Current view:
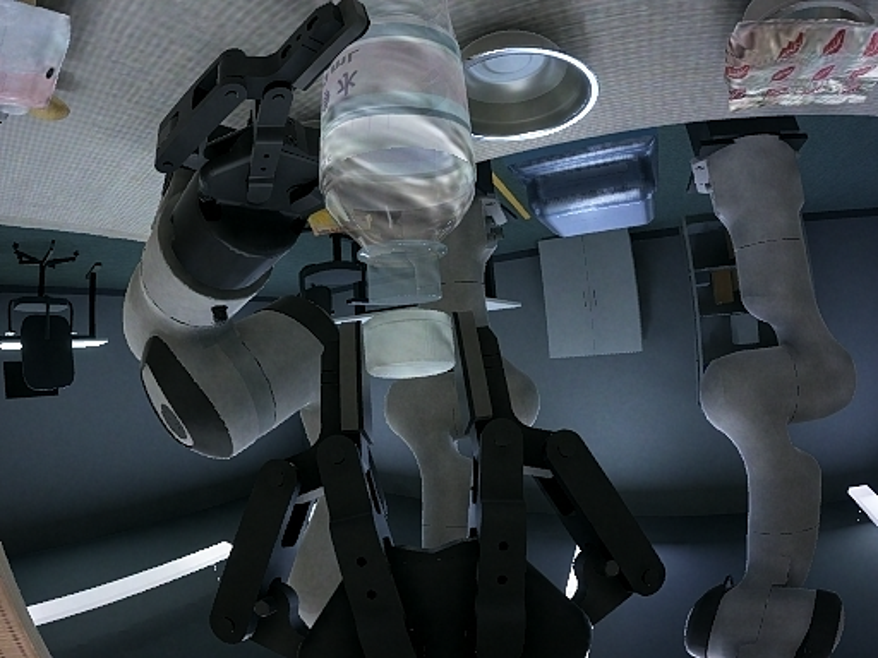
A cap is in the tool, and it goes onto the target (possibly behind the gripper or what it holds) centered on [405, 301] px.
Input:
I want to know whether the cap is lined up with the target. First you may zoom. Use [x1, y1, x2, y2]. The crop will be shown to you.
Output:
[350, 240, 530, 420]
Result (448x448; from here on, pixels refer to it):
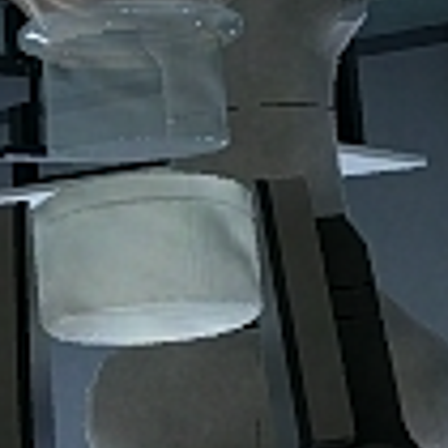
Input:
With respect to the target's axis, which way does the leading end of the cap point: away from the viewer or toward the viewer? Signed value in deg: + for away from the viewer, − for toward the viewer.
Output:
14
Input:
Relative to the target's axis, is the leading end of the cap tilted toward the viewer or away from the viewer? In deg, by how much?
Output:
14° away
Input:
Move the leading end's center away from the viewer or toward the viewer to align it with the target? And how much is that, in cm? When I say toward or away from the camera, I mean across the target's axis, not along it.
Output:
Unclear from this view: somewhere between 1.20 cm toward and 0.90 cm away. A closer look or another angle would help.
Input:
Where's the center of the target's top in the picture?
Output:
(138, 152)
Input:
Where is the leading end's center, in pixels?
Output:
(142, 209)
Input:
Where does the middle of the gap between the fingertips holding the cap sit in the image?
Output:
(147, 260)
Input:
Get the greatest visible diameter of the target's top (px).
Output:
182
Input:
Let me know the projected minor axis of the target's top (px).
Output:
21
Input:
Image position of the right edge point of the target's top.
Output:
(229, 145)
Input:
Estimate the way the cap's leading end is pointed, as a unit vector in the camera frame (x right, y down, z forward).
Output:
[-0.10, -0.96, 0.27]
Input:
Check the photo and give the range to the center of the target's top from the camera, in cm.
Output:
13.8 cm
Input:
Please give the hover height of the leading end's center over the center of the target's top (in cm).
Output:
0.79
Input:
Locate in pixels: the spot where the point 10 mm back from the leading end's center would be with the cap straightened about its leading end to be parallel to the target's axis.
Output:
(147, 282)
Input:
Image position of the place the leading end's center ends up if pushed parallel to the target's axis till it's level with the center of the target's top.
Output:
(137, 152)
